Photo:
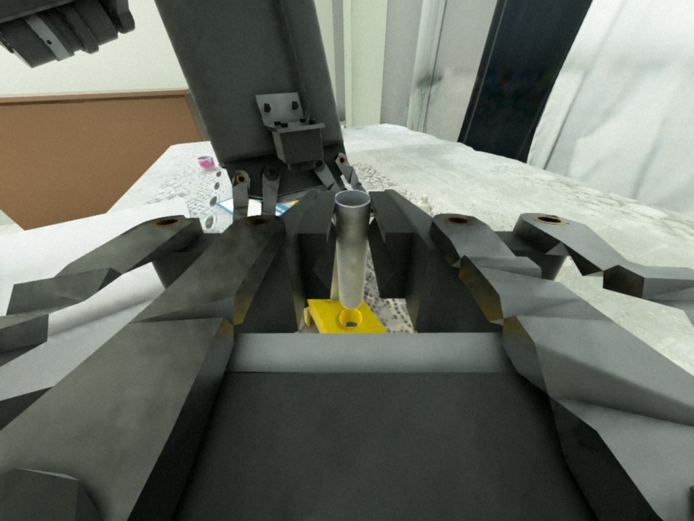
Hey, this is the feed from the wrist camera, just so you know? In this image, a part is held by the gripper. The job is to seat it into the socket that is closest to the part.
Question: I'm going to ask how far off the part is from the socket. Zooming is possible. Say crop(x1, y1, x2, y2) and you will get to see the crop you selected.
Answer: crop(280, 260, 410, 390)
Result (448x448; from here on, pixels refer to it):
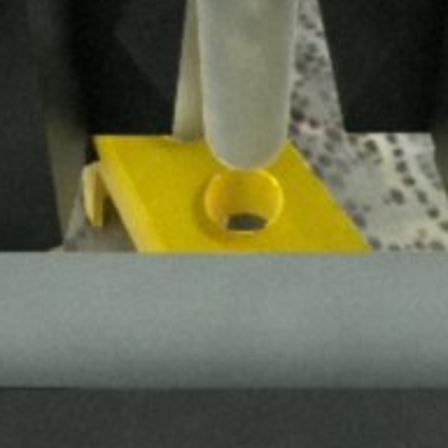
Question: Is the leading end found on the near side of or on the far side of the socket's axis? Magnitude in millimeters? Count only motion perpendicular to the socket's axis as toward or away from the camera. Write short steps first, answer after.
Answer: Leading end at (245, 147), socket at (243, 197)
Gap along the axis ≈ 19.7 mm
Pushed straight in, it lands at (246, 206)
Its miss has a component of 8.1 px to the near side
Scale that way ≈ 3.96 px/mm
Offset = 8.1 / 3.96 = 2.0 mm
So: 2.0 mm to the near side
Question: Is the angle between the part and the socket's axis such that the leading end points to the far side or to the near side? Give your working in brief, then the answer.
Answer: If it were straight, the part would be seen about 39° from end-on
It's seen about 37° from end-on
Its rear end leans 39 - 37 = 2° to the near side, so its leading end points to the far side
So: Far side
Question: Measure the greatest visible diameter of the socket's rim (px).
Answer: 74
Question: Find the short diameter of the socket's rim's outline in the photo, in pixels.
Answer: 62
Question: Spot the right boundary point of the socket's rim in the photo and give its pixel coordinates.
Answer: (280, 197)
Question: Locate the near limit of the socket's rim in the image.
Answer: (244, 230)
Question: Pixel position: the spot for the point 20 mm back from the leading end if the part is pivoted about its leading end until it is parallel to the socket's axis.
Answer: (244, 76)
